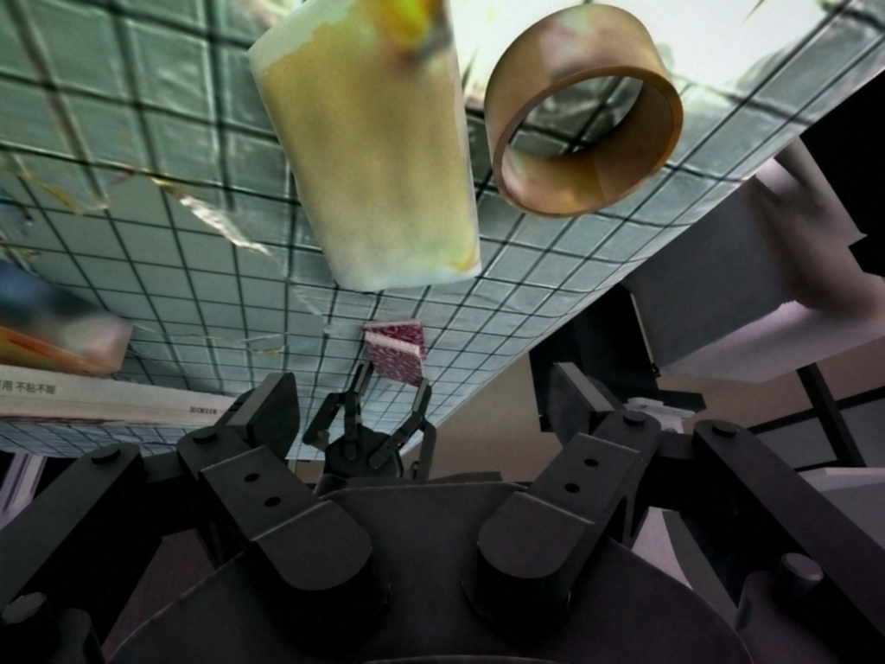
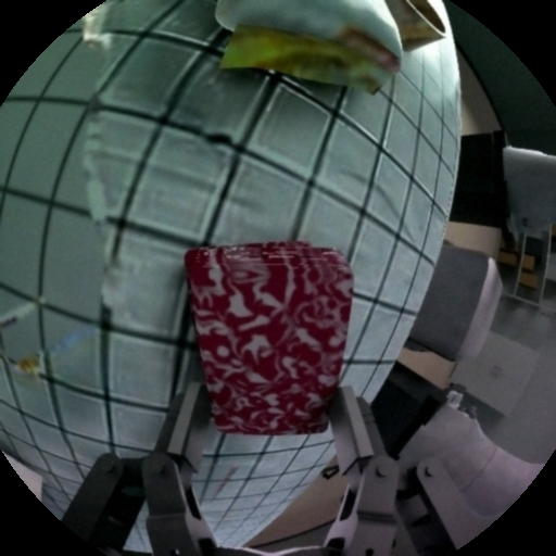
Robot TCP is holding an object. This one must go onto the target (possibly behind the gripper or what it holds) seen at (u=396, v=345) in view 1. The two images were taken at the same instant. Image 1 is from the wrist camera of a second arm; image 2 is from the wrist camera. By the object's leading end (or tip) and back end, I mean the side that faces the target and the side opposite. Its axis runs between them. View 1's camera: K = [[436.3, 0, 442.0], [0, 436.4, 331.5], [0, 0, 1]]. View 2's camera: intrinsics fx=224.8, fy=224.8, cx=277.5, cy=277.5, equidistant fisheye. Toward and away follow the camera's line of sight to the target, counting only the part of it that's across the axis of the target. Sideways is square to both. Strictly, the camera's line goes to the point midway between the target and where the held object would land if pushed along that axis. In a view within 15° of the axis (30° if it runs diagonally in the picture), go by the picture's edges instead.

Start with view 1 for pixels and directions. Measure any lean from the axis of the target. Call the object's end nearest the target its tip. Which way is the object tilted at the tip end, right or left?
Right

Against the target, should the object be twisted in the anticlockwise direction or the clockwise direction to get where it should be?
anticlockwise
